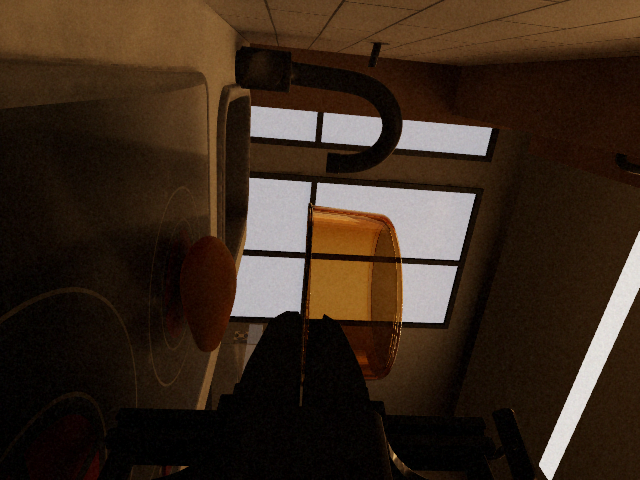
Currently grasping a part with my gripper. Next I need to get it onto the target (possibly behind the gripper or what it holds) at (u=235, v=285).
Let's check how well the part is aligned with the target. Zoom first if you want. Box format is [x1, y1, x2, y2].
[170, 170, 440, 440]
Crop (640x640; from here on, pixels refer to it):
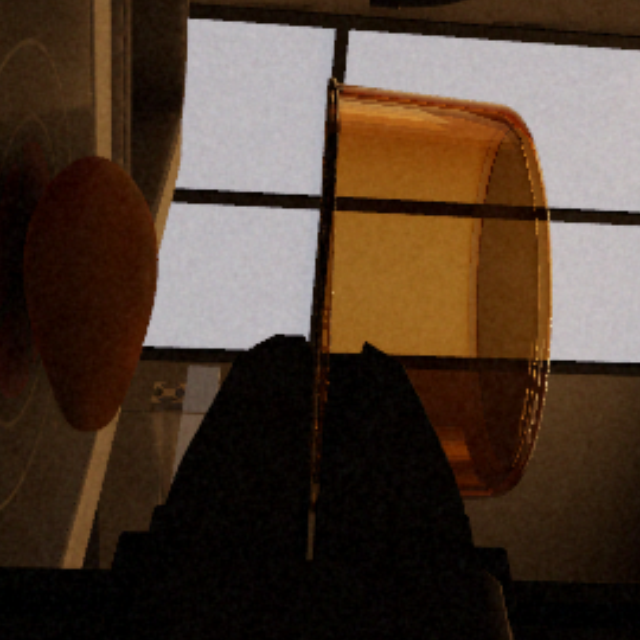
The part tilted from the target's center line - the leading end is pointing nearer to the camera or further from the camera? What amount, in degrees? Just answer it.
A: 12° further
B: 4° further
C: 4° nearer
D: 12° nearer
B
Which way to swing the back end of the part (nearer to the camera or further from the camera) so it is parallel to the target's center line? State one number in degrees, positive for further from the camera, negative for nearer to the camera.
4
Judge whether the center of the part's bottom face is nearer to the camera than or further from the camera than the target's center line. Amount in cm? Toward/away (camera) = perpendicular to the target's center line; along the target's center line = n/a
Unclear from this view: probably between 1.20 cm nearer and 0.80 cm further. A closer look or another angle would help.
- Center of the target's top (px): (156, 274)
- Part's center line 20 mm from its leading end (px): (417, 292)
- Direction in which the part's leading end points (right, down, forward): [-1.00, -0.04, -0.04]
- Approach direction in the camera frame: [-0.99, -0.06, -0.11]
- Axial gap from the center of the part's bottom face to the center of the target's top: 3.26 cm
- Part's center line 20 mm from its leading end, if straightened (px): (416, 292)
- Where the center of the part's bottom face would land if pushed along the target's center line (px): (154, 282)
